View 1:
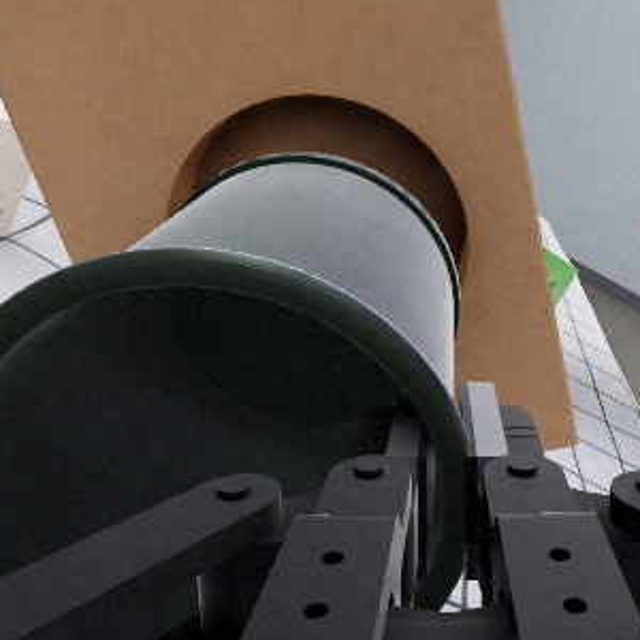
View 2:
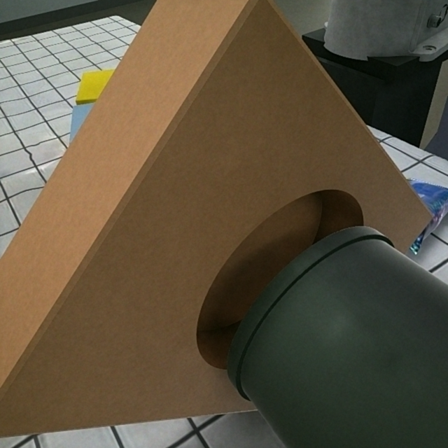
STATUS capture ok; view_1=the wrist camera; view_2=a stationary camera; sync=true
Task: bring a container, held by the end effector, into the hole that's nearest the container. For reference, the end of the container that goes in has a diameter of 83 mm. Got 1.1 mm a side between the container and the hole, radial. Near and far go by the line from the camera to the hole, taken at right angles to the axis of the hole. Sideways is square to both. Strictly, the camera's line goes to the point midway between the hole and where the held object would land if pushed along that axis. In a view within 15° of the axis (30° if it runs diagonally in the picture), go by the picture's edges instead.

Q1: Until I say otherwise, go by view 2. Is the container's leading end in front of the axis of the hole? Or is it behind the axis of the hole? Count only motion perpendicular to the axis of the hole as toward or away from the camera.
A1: Behind

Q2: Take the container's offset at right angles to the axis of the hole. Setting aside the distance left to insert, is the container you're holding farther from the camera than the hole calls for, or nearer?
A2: Farther

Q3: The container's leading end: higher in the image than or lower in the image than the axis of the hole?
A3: Lower

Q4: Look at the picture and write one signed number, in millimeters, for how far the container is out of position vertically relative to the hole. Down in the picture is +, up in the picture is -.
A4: +1.8 mm

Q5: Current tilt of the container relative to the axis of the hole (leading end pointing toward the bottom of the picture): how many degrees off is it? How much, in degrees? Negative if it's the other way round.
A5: -1
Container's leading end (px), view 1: (311, 299)
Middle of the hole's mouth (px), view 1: (320, 247)
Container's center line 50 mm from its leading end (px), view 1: (272, 382)
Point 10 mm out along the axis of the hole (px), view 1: (315, 258)
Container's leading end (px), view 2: (311, 313)
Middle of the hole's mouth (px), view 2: (288, 286)
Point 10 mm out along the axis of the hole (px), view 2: (305, 302)
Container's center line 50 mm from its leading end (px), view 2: (418, 415)
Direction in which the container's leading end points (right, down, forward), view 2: [-0.56, -0.52, 0.64]
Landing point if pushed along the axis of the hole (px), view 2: (295, 298)
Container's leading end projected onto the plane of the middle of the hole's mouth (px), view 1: (316, 286)

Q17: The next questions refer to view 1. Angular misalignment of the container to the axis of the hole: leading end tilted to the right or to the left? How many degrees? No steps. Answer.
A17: Right, 1°

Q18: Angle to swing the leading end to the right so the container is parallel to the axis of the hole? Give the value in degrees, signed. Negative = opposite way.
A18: -1
